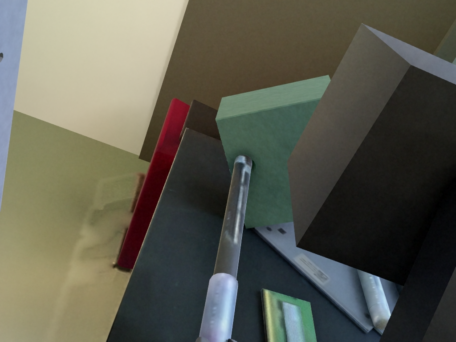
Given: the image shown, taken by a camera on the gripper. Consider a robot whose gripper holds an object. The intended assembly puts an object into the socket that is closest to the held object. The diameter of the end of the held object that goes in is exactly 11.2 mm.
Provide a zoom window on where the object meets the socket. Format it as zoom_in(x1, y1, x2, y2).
zoom_in(180, 110, 280, 210)
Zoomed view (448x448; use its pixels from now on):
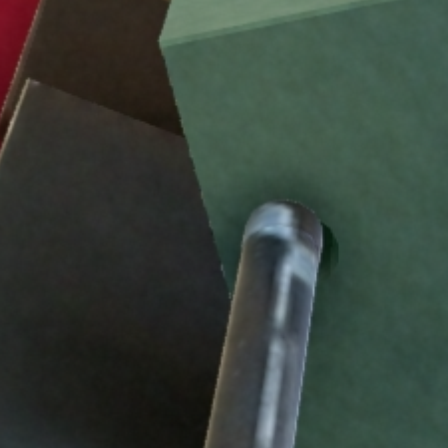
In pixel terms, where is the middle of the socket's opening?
[295, 252]
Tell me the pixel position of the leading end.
[284, 229]
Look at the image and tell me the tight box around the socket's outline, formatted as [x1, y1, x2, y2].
[251, 212, 338, 290]
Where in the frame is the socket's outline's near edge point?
[299, 212]
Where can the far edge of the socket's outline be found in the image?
[290, 290]
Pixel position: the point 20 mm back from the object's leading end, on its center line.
[270, 314]
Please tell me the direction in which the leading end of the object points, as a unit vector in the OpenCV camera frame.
[0.12, -0.60, 0.79]
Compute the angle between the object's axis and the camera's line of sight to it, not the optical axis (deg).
35.8°
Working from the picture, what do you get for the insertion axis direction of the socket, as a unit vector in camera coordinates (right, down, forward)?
[0.09, -0.48, 0.87]
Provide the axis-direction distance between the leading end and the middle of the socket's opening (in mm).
3.4 mm
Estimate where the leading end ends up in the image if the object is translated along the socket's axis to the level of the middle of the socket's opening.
[286, 218]
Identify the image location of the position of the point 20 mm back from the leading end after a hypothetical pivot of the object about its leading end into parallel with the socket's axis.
[276, 297]
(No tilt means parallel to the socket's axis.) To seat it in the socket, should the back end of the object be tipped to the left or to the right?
right
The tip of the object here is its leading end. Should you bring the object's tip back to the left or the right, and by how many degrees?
The left, 1.6°
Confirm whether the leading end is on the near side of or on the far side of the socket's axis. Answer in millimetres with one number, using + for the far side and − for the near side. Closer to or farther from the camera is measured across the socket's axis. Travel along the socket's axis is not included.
-5.4
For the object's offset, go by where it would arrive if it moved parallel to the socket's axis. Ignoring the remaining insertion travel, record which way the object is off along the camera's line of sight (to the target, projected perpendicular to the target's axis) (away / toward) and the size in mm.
Toward, 5.4 mm
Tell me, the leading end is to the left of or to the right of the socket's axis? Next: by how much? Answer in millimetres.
Left, 1.8 mm
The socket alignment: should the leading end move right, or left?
Right
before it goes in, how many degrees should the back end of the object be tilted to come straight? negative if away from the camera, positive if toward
+8.2°
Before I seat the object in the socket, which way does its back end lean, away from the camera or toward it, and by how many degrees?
Away from the camera, by 8.2 degrees.
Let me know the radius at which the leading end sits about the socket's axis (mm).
5.7 mm
